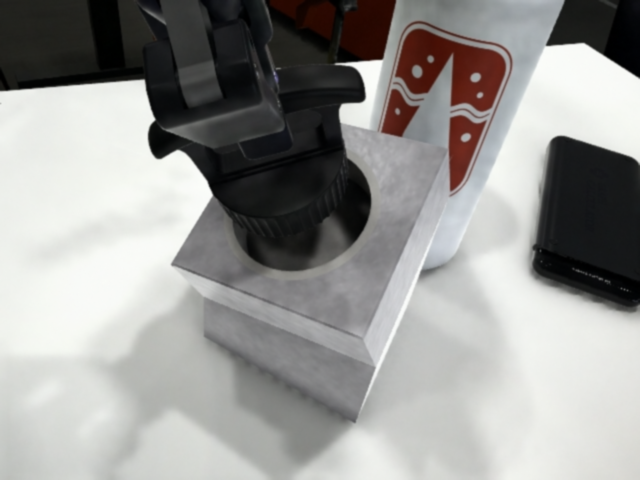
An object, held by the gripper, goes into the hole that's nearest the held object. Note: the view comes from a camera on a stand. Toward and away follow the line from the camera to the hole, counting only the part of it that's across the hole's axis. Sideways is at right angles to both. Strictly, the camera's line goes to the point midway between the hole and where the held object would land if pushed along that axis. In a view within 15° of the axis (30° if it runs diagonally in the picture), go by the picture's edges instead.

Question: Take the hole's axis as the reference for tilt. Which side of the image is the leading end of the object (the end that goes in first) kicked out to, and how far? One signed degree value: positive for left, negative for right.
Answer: 2°

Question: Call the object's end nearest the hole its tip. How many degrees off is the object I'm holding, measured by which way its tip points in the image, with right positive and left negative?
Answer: -2°

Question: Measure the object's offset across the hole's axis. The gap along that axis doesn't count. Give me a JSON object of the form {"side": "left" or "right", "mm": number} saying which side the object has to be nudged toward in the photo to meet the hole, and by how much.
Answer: {"side": "right", "mm": 1.8}

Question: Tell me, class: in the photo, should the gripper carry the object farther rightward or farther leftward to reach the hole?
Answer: It should carry it farther rightward.

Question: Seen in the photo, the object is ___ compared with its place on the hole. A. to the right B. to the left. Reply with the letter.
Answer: B

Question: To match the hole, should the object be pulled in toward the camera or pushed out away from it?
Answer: Pulled in

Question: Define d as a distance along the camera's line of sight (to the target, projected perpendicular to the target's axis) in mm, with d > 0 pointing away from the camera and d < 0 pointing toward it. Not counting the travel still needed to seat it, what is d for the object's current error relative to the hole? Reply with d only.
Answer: 17.5

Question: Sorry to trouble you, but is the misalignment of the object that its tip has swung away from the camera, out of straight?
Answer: Yes

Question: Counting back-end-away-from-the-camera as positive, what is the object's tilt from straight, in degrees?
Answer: -4 degrees
